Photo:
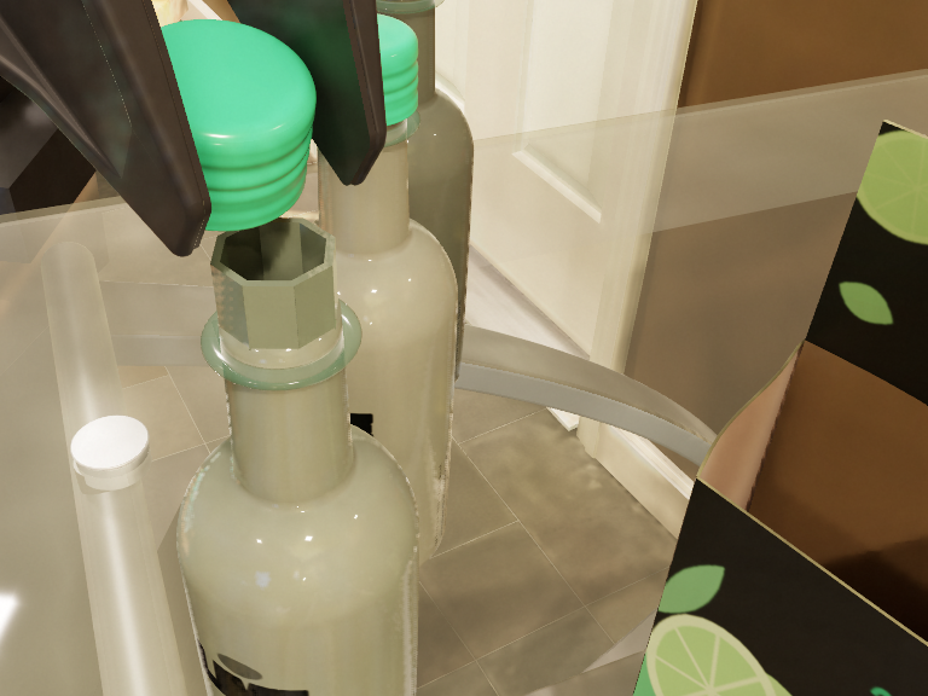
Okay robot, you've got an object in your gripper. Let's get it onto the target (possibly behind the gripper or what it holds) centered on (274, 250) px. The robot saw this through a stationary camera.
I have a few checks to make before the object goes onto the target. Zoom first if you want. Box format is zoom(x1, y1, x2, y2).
zoom(20, 10, 440, 430)
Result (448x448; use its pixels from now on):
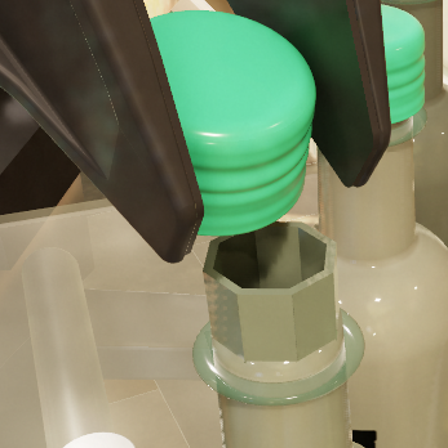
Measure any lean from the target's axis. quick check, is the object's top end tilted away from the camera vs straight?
no
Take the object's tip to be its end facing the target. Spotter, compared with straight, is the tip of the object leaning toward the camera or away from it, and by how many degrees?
Away from the camera, 14°
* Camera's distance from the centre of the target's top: 16.4 cm
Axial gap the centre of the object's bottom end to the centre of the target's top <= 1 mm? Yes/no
No
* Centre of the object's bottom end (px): (208, 166)
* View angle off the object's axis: 46 degrees
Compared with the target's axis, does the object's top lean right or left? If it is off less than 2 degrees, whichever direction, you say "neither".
Right
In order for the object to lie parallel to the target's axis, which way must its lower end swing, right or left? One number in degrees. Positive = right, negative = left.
+8
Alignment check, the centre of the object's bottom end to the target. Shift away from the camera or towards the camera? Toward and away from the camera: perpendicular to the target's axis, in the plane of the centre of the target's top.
Away
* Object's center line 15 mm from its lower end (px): (213, 77)
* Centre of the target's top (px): (270, 256)
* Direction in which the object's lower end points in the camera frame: [-0.23, 0.59, 0.77]
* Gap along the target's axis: 18.4 mm
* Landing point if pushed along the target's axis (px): (222, 278)
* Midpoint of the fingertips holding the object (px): (290, 196)
